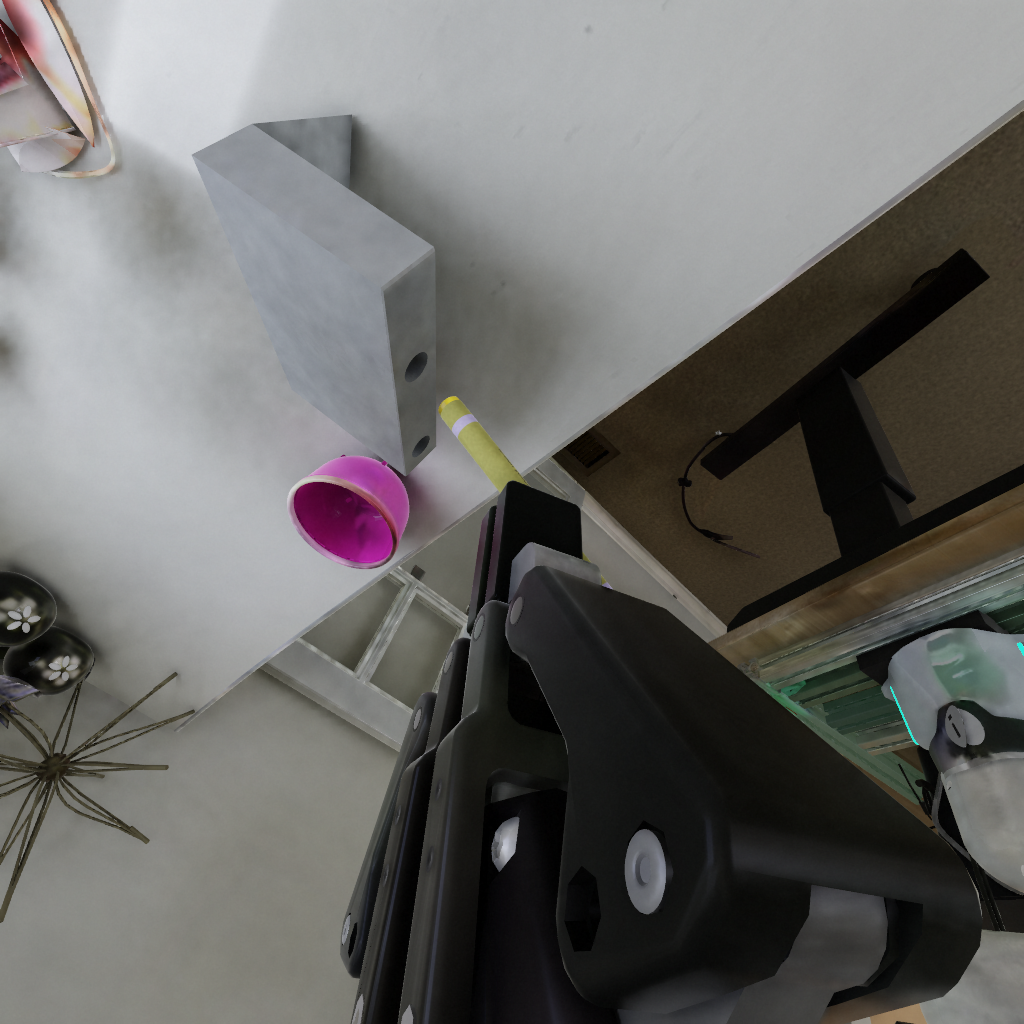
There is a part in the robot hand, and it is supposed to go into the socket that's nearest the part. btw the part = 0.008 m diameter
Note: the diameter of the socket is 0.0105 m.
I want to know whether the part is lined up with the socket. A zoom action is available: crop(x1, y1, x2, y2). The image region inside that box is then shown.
crop(360, 300, 530, 470)
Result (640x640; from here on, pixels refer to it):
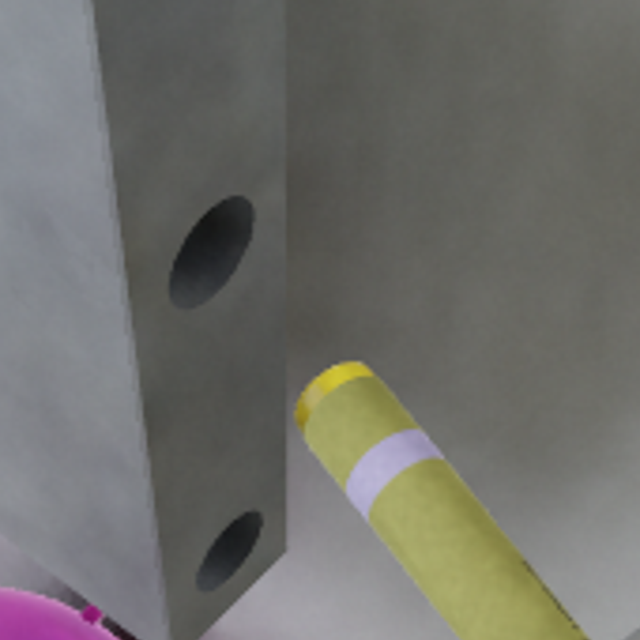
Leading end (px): (330, 394)
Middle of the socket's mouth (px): (212, 253)
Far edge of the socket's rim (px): (235, 271)
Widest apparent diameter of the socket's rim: 130 px
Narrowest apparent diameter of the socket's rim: 59 px
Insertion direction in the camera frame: [-0.79, -0.59, 0.14]
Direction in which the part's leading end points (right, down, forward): [-0.59, -0.76, 0.28]
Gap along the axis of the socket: 14.0 mm
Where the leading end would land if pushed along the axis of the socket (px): (196, 297)
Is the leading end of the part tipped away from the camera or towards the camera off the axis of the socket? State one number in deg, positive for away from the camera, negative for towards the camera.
10
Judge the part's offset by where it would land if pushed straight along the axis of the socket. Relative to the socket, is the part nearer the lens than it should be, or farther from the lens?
Farther
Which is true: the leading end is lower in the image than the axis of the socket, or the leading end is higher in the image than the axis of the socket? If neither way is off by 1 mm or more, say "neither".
Lower
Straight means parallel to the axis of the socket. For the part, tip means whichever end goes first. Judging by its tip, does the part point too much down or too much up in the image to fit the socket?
up
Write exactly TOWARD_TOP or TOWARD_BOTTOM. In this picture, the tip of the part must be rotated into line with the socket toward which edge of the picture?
TOWARD_BOTTOM
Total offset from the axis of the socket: 4.1 mm
